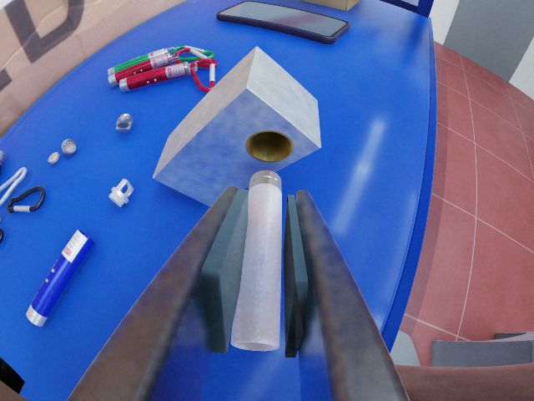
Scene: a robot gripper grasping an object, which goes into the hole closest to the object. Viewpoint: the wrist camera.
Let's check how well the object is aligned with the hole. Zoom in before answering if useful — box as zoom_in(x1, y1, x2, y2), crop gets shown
zoom_in(190, 100, 390, 300)
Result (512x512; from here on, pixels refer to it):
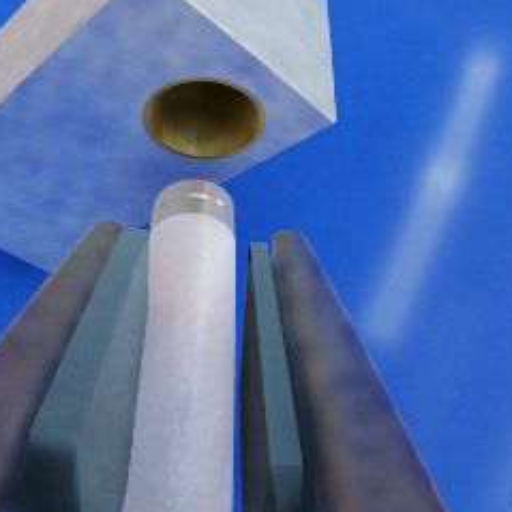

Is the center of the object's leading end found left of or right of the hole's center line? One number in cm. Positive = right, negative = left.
-0.02

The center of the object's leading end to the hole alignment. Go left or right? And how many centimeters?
right, 0.02 cm

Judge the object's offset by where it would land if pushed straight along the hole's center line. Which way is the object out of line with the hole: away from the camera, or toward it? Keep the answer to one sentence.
It is out of line away from the camera.

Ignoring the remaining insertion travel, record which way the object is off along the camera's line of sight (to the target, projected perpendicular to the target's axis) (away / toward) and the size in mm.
Away, 10.3 mm

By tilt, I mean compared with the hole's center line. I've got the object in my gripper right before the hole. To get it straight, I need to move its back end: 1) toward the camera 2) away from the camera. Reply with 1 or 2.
2

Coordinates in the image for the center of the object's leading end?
(194, 203)

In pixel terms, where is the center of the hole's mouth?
(203, 120)

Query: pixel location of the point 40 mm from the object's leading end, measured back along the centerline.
(169, 444)

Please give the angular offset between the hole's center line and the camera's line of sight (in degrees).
48°

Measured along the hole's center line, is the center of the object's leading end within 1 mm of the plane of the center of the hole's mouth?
no

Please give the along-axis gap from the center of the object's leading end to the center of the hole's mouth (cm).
0.75 cm

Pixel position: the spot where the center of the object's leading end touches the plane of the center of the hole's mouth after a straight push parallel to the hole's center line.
(198, 164)

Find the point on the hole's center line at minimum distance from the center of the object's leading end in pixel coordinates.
(199, 160)
